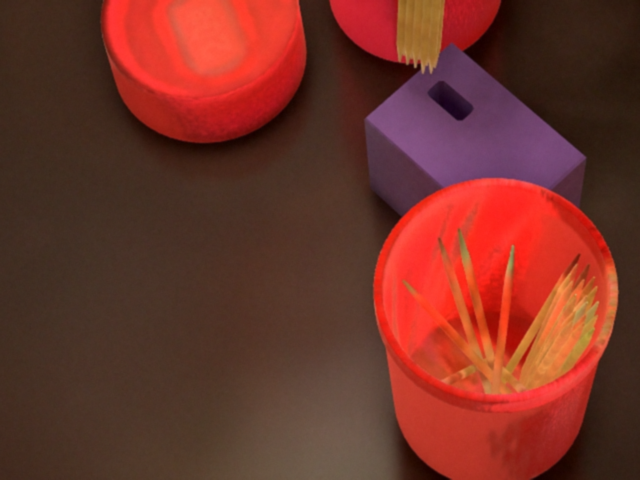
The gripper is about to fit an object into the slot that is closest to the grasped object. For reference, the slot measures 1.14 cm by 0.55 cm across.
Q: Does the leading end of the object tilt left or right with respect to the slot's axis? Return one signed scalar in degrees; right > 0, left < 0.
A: -3
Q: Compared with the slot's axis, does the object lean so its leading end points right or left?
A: Left
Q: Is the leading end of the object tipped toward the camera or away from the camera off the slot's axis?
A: Toward
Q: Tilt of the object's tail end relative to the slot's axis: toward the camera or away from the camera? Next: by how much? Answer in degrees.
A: Away, 3°
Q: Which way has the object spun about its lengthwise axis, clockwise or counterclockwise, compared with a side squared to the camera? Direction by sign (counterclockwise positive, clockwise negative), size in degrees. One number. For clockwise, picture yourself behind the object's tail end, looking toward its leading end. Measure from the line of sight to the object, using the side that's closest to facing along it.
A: -25
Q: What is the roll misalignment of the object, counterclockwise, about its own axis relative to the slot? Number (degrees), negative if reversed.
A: +17
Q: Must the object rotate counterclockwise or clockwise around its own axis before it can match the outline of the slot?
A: Clockwise
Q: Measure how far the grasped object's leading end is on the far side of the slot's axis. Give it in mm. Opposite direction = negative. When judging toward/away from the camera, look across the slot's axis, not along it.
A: +4.0
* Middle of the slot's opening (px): (450, 100)
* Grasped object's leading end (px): (417, 66)
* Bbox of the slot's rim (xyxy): [425, 78, 476, 123]
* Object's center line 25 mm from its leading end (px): (420, 4)
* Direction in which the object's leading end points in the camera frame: [0.01, 0.46, 0.89]
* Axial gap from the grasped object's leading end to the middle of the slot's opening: 9.7 mm
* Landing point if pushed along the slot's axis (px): (417, 86)
